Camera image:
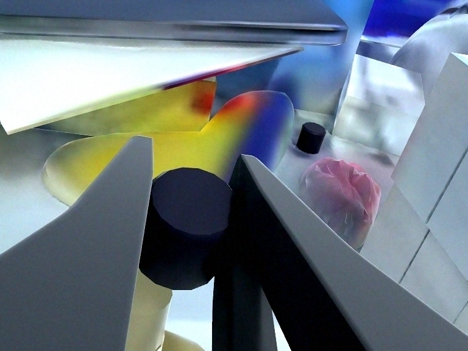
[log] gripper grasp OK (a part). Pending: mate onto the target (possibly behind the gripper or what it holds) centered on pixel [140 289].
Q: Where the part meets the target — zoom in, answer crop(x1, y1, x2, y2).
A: crop(40, 111, 280, 351)
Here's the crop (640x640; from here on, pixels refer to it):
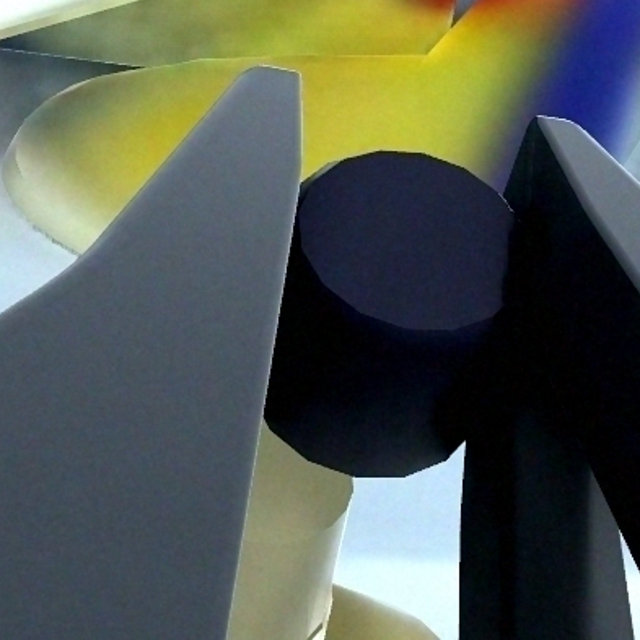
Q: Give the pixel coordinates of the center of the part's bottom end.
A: (366, 377)
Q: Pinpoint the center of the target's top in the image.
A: (268, 477)
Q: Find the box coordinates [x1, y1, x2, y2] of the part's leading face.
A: [245, 283, 483, 482]
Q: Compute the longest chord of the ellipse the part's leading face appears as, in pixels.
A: 241
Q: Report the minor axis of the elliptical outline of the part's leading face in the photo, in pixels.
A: 194
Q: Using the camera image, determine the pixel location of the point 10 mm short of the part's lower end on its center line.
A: (399, 279)
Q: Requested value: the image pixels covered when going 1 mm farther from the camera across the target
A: 11.0
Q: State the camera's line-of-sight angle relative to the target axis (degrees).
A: 44
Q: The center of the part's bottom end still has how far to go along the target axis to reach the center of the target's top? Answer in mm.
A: 10.7 mm
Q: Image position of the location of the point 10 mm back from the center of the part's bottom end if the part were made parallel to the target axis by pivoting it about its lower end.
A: (393, 252)
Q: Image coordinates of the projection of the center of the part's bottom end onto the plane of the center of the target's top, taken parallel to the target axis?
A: (340, 496)
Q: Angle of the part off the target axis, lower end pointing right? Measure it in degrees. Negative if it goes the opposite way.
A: -4
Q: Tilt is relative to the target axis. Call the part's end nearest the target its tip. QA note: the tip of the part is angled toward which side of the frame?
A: Left
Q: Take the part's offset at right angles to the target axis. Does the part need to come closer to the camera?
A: No.
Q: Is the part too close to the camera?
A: Yes.
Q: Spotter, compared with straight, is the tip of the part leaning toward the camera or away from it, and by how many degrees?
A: Away from the camera, 13°
